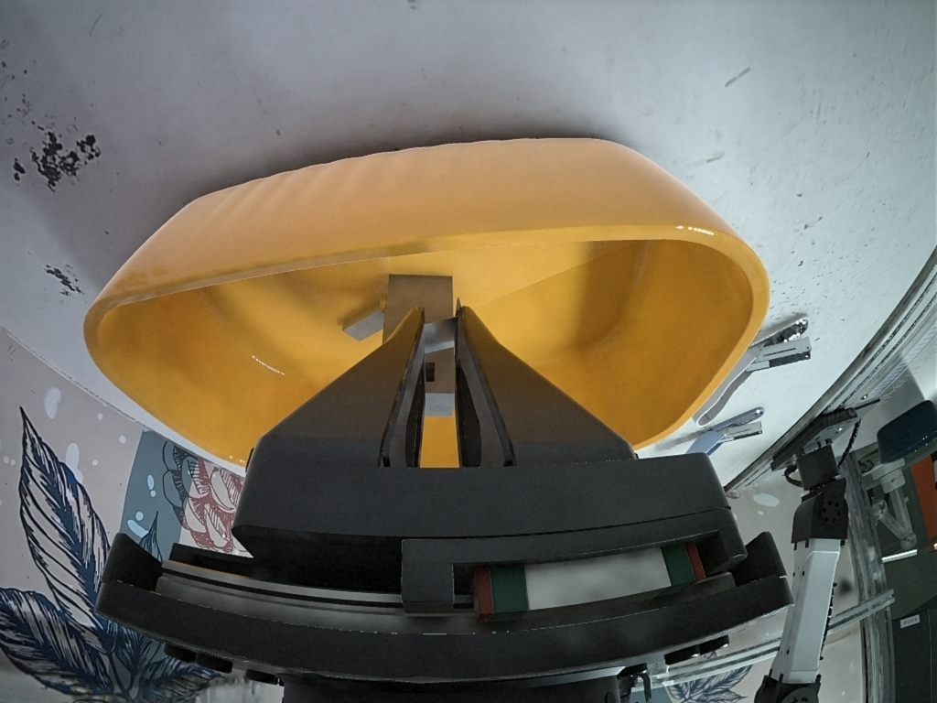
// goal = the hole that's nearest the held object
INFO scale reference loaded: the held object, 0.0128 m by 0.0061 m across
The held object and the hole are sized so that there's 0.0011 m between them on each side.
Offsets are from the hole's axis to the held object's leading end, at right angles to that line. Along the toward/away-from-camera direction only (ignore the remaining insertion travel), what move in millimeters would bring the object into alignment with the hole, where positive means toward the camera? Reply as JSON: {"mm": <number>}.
{"mm": 4}

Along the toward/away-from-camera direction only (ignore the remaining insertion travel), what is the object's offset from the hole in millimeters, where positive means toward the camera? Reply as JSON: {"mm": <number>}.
{"mm": -4}

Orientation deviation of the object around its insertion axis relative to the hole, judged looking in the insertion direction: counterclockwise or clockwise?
counterclockwise

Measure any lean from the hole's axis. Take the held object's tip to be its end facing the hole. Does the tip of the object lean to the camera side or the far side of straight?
It leans to the far side, by 15°.

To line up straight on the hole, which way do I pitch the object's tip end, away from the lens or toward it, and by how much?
Toward the lens, 15°

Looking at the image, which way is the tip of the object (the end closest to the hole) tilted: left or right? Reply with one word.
right
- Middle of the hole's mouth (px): [414, 371]
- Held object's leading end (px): [438, 341]
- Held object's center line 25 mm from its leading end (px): [440, 312]
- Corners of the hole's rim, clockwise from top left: [395, 361], [434, 362], [434, 381], [393, 380]
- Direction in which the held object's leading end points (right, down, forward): [-0.09, 0.32, 0.94]
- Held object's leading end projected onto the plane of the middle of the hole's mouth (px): [436, 363]
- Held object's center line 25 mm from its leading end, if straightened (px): [443, 294]
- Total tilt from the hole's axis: 15°
